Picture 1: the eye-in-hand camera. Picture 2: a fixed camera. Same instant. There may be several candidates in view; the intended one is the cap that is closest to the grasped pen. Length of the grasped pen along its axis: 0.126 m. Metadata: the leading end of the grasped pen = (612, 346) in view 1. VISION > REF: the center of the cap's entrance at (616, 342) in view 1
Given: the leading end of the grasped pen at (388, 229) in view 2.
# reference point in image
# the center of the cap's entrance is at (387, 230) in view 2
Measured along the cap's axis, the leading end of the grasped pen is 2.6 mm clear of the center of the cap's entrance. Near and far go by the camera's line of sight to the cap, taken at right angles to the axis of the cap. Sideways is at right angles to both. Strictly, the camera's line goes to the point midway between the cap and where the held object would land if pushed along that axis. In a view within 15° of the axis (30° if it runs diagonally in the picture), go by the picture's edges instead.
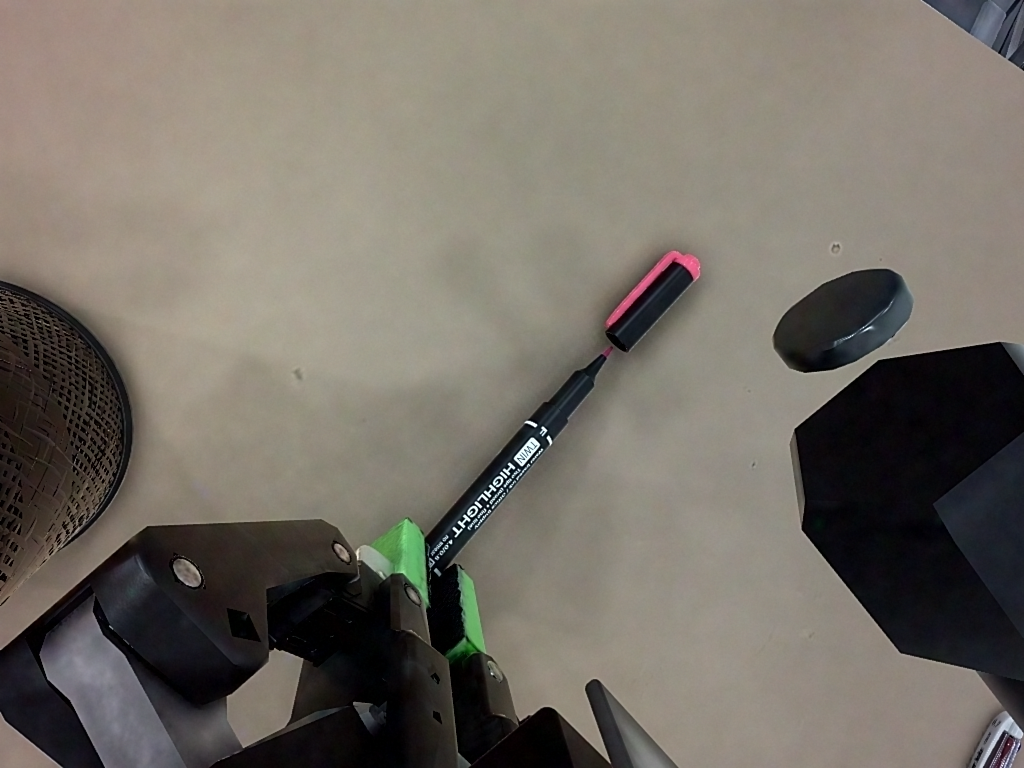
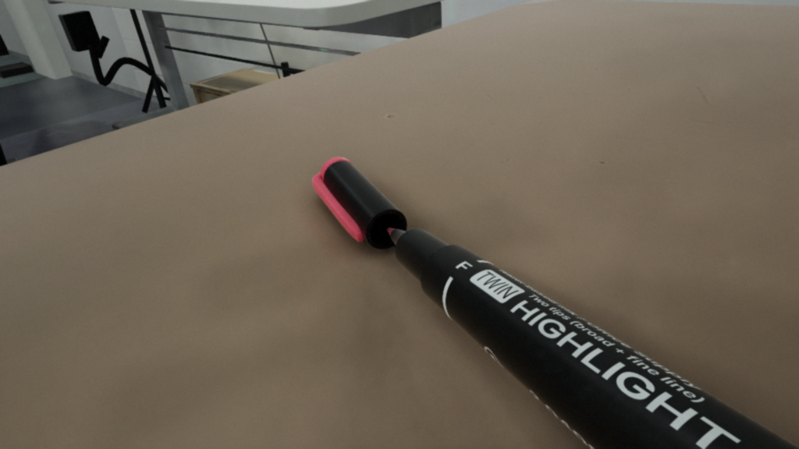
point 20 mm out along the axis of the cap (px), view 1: (575, 385)
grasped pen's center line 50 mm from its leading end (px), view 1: (517, 457)
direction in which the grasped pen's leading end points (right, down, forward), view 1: [0.63, -0.69, 0.35]
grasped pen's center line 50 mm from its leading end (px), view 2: (511, 321)
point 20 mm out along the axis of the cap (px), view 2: (427, 275)
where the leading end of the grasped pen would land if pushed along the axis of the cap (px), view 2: (384, 224)
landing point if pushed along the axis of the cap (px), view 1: (617, 341)
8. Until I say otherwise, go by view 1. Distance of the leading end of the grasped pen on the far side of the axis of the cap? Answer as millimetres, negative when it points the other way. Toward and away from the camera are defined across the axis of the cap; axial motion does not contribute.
-1.9
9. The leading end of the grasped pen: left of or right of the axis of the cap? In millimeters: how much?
right, 0.1 mm
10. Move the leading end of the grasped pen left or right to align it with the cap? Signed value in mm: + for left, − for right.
0.1
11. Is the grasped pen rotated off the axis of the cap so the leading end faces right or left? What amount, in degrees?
left, 2 deg
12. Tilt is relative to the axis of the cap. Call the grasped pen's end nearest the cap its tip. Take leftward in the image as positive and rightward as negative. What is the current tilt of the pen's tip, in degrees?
2°
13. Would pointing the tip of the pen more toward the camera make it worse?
No
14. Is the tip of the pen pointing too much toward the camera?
No
